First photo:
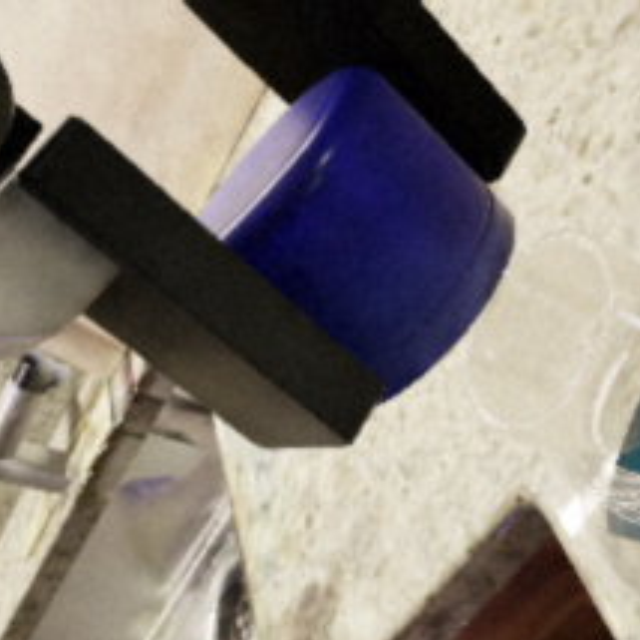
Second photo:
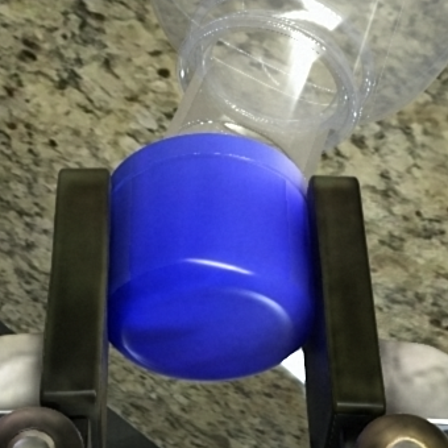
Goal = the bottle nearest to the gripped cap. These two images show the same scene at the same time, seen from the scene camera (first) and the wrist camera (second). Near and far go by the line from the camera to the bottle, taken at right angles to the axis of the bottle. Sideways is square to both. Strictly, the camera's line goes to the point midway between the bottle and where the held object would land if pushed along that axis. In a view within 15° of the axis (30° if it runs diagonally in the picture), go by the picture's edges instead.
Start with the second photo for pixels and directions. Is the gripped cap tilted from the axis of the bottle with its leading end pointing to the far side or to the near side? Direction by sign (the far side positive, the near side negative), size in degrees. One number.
5

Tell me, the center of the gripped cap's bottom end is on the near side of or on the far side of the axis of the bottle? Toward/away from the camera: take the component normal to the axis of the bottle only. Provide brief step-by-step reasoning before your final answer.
The second photo: leading end at (206, 200), bottle at (233, 169)
The first photo: leading end at (413, 307), bottle at (534, 331)
Let g be the gap along the axis, d the offset away from the second photo's camera, and s the offset to the right in the second photo
s ≈ -2.1 mm
In the second photo it looks 5.7 mm out along the axis: 0.78 g + 0.62 d = 5.7
In the first photo it looks 13.7 mm out along the axis: 0.78 g - 0.61 d + 0.13 s = 13.7
Solving: g = 12.7 mm, d = -6.7 mm
Final answer: near side
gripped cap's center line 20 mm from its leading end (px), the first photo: (282, 186)
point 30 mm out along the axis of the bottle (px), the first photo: (317, 228)
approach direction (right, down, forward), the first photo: [0.78, 0.27, 0.56]
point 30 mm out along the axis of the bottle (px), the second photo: (171, 320)
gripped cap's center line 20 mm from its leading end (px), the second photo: (207, 313)
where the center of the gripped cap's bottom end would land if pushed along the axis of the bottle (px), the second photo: (231, 140)
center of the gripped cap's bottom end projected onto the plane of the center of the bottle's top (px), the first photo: (494, 343)

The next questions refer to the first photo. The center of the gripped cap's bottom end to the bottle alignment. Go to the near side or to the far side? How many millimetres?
near side, 6.2 mm

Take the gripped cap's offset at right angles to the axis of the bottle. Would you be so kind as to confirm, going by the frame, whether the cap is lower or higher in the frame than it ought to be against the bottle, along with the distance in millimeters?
Lower, 3.3 mm

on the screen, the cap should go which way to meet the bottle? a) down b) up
b
